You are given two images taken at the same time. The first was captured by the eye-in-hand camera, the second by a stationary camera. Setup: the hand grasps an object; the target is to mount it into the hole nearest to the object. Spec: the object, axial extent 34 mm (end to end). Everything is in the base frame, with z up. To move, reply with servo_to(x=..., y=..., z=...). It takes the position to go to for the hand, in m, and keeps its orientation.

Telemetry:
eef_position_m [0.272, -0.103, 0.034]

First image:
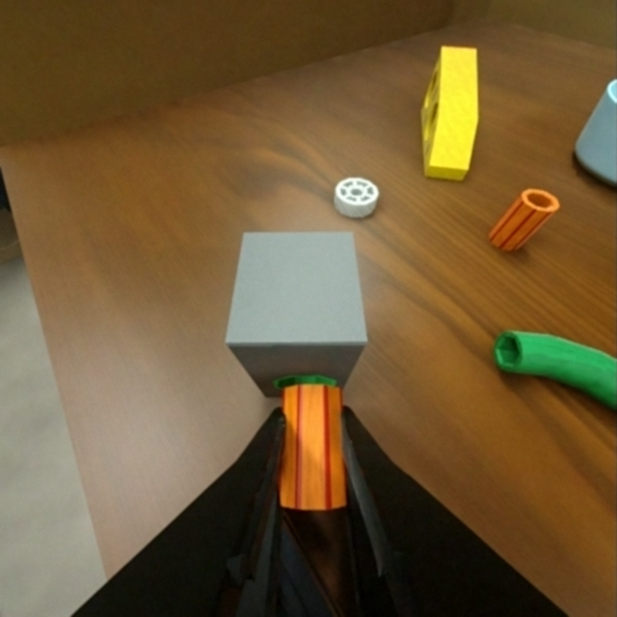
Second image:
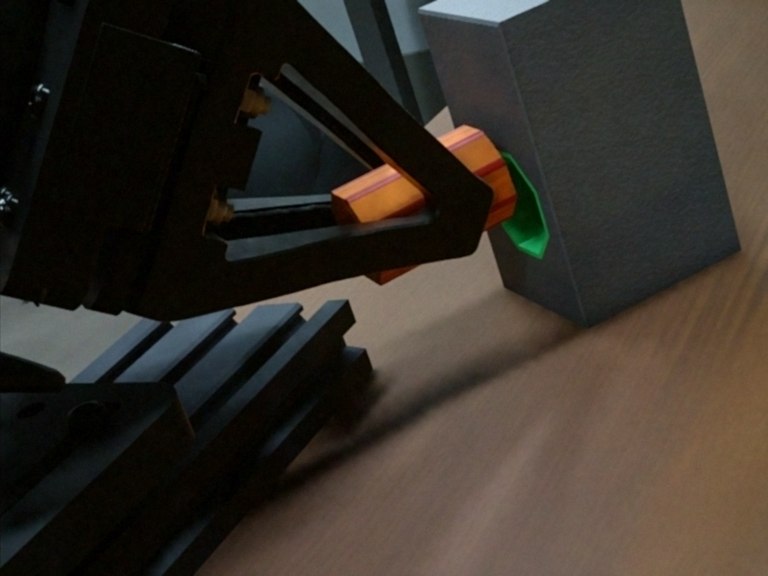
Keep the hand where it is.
servo_to(x=0.272, y=-0.103, z=0.034)
